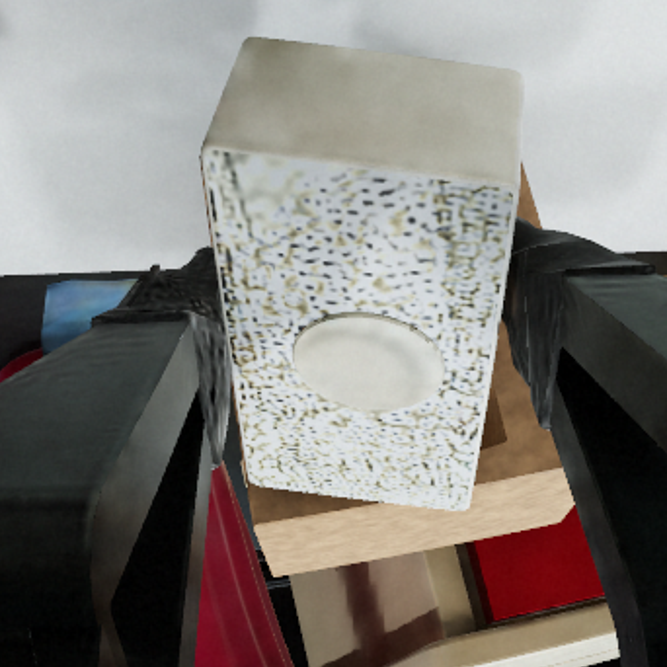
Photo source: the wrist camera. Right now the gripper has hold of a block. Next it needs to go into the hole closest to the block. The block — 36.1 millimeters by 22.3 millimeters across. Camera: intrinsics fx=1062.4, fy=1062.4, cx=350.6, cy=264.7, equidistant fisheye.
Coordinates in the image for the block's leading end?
(366, 445)
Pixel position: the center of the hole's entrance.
(394, 404)
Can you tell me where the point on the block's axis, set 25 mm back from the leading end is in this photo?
(367, 353)
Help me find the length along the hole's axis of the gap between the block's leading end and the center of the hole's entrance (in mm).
11.2
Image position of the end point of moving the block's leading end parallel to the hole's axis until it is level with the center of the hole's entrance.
(366, 463)
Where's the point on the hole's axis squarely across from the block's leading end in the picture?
(397, 382)
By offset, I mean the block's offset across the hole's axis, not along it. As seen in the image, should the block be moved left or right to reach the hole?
Right
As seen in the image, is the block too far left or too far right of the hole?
Too far left
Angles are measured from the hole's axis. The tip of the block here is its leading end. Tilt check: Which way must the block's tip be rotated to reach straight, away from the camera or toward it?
The tip must be rotated 16° away from the camera.
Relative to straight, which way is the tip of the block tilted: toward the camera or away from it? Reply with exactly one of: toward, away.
toward
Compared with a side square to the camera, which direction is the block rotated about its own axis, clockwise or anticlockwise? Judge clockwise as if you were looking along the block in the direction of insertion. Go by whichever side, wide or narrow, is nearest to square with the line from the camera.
clockwise
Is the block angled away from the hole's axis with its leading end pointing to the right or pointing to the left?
right
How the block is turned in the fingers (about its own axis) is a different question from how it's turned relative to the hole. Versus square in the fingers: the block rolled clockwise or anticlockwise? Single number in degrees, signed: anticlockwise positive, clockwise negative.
-14
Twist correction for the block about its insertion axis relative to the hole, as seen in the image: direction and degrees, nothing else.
counterclockwise 19°
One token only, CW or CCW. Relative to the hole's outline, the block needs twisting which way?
CCW
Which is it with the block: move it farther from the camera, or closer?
Move it farther from the camera, 11.5 mm.
